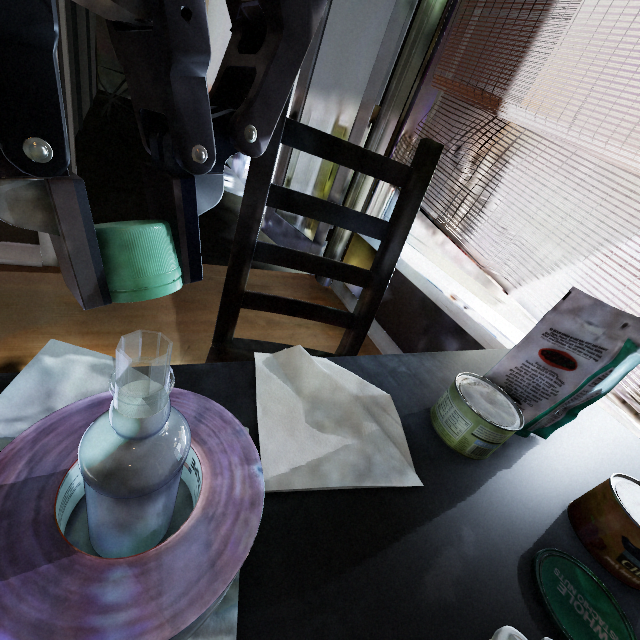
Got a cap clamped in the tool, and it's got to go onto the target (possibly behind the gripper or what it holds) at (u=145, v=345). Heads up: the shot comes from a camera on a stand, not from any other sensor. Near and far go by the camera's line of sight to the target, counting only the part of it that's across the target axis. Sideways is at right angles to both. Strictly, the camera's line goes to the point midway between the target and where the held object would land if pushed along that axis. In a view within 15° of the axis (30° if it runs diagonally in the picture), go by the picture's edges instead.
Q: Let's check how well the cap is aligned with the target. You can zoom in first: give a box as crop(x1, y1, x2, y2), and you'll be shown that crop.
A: crop(0, 190, 250, 440)
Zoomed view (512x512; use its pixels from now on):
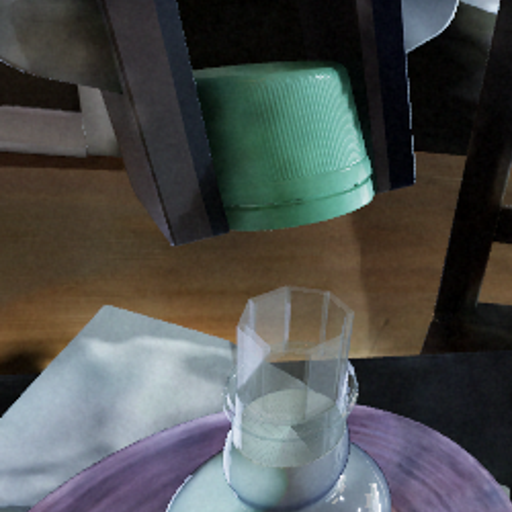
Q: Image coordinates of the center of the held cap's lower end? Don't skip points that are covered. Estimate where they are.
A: [296, 206]
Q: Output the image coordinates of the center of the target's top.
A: [298, 318]
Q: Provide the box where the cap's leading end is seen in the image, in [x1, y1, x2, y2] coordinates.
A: [210, 186, 373, 231]
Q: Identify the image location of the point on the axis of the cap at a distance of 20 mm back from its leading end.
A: [263, 85]
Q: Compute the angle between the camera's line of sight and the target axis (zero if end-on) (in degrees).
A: 47.5°
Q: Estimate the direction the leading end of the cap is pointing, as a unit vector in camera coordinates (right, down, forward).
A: [0.04, 0.92, 0.39]
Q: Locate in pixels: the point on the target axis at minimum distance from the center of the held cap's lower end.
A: [307, 196]
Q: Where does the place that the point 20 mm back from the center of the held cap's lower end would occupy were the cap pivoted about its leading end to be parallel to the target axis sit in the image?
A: [302, 98]
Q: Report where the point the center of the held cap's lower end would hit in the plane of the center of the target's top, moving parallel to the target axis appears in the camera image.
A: [288, 330]
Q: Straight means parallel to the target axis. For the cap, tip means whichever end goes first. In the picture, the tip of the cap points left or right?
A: right
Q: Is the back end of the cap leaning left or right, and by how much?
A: Left, 16.1°
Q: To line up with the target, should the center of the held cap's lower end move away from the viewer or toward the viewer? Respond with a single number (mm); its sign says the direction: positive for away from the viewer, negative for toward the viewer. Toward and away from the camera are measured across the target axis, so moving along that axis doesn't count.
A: 3.5
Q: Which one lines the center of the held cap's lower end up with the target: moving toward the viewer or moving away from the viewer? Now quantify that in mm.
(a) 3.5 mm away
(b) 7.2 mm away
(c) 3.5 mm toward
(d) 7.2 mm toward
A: a
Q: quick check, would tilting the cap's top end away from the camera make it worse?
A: yes
